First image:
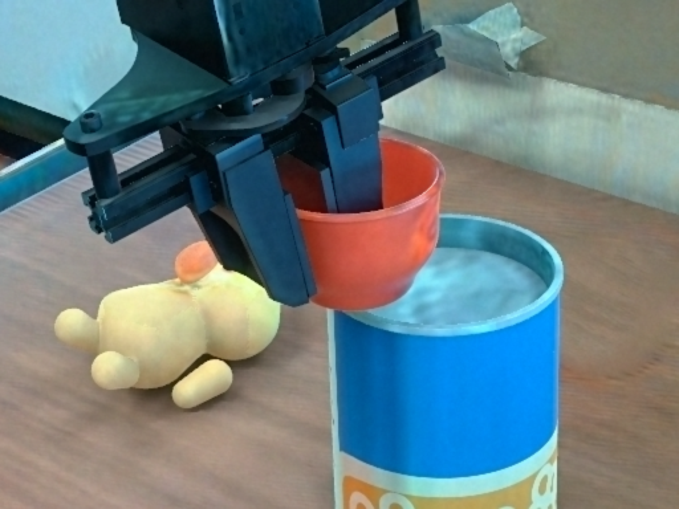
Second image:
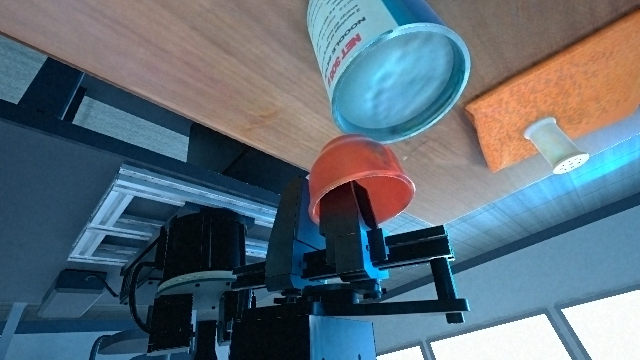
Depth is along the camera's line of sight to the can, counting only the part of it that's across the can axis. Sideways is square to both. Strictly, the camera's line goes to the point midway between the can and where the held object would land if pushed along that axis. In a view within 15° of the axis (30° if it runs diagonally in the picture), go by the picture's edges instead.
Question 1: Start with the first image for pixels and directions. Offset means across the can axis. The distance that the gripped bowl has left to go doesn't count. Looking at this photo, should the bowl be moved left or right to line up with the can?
It should be moved right.

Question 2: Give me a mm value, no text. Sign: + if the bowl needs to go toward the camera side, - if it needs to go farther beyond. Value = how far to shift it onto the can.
-26.2
